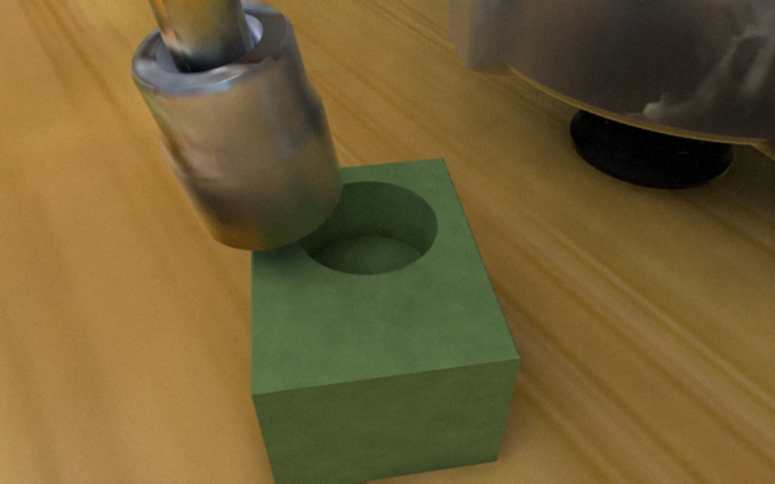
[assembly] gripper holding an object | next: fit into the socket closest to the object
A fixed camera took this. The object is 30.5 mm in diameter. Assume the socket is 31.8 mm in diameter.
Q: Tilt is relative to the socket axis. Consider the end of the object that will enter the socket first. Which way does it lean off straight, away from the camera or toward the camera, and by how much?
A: Away from the camera, 5°
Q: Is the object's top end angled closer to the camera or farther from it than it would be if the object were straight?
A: It's angled closer to the camera.
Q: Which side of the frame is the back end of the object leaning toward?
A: Left
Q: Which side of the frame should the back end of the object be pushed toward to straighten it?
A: Right
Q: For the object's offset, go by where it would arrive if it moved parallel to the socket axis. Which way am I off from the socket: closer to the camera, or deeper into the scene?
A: Closer to the camera.
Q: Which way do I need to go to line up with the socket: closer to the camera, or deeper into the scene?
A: Deeper into the scene.
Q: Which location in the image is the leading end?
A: [272, 196]
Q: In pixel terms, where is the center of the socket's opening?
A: [367, 224]
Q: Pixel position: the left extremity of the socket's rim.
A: [296, 230]
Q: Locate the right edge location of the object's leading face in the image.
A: [344, 181]
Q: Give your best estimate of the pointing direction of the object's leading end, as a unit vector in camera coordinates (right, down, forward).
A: [0.15, 0.65, 0.74]
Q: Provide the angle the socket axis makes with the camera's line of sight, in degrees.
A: 49°
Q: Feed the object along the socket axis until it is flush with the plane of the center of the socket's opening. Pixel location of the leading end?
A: [279, 239]
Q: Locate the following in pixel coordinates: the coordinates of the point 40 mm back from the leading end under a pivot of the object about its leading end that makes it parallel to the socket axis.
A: [240, 4]
